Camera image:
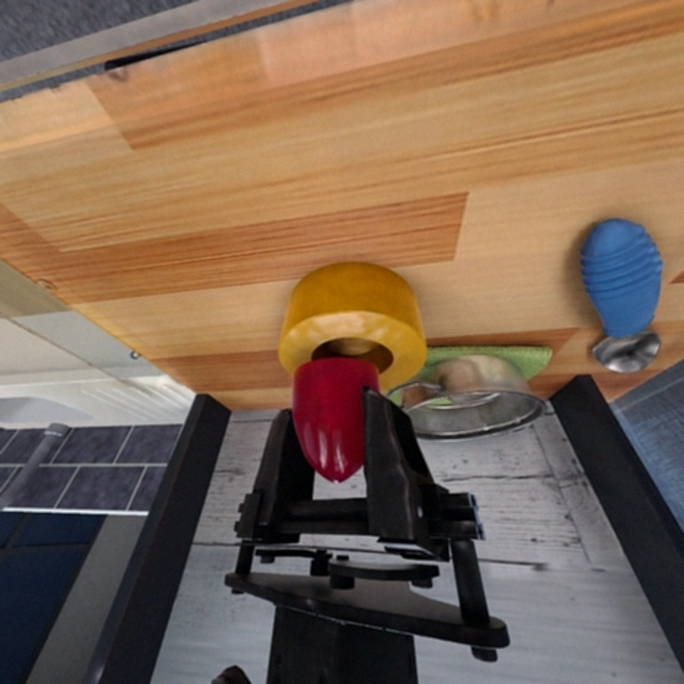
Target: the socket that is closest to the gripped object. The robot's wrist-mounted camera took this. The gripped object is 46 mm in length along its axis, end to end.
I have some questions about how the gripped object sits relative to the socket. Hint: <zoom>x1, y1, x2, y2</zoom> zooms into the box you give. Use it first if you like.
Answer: <zoom>180, 250, 410, 480</zoom>
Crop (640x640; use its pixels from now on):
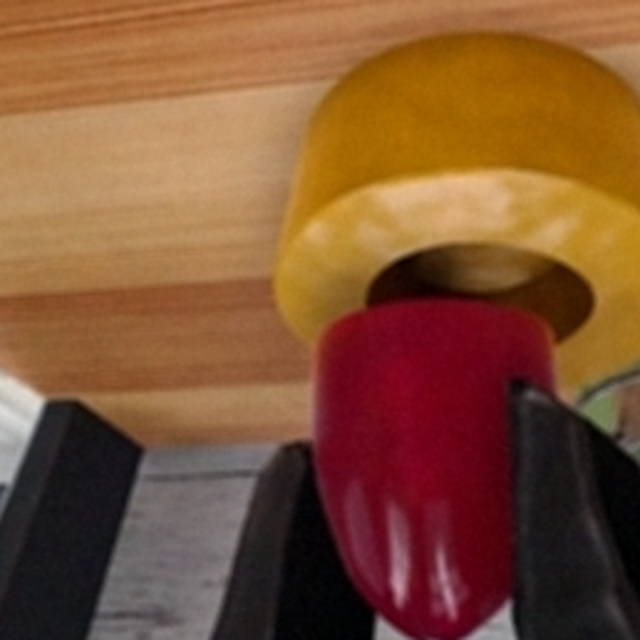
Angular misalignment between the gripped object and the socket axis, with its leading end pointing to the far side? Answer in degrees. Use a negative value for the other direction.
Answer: -7
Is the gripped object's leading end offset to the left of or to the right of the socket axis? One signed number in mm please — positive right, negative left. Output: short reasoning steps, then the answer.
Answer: Leading end at [433, 349], socket at [478, 312]
Gap along the axis ≈ 10.0 mm
Pushed straight in, it lands at [435, 301]
Its miss has a component of 43.4 px left
Scale that way ≈ 5.35 px/mm
Offset = 43.4 / 5.35 = 8.1 mm
Final answer: -8.1
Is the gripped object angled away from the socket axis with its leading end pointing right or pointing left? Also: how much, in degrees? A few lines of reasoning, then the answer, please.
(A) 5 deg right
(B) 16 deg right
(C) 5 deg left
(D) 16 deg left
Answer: Leading end at [433, 349]
30 mm back along its center line: [441, 530]
If it were straight, that would be at [424, 525]
The difference has a component of 16.5 px right
At about 6.54 px/mm, that's 16.5 / 6.54 = 2.5 mm
Its back end leans asin(2.5 / 30) = 5° that way, so its leading end points left
Final answer: C
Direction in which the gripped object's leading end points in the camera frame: [-0.06, -0.87, 0.49]
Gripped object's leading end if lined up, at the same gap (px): [478, 359]
